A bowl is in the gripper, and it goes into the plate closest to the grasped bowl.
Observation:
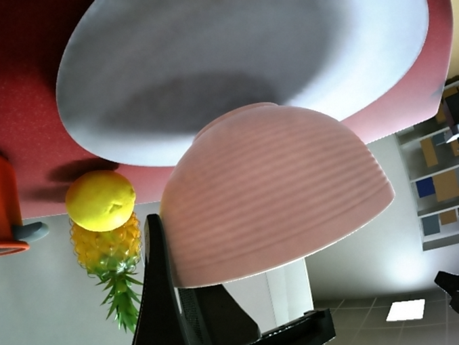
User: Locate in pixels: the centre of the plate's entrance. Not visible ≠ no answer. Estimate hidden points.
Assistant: (262, 104)

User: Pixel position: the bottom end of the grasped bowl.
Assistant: (237, 129)

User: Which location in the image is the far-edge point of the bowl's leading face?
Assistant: (243, 141)

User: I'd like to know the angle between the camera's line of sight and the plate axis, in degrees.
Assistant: 66°

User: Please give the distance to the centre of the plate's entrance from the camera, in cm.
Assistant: 15.0 cm

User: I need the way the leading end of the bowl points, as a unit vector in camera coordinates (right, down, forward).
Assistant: [-0.36, -0.92, 0.17]

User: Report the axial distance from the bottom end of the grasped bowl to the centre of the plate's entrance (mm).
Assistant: 4.2 mm

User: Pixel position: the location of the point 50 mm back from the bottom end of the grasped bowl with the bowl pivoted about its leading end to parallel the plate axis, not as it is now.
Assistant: (258, 202)

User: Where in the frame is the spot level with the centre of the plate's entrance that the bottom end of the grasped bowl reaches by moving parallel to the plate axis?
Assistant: (235, 123)

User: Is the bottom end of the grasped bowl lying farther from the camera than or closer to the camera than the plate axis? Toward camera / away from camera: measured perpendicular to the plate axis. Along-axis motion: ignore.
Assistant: farther

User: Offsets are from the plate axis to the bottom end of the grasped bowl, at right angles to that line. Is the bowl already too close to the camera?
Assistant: No

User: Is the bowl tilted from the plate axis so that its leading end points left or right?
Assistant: left

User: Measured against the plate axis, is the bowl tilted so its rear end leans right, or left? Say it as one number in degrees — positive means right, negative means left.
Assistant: +8

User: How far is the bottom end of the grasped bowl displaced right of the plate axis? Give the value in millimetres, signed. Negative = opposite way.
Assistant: -20.4

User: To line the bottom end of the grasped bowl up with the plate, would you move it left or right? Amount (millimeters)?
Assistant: right, 20.4 mm
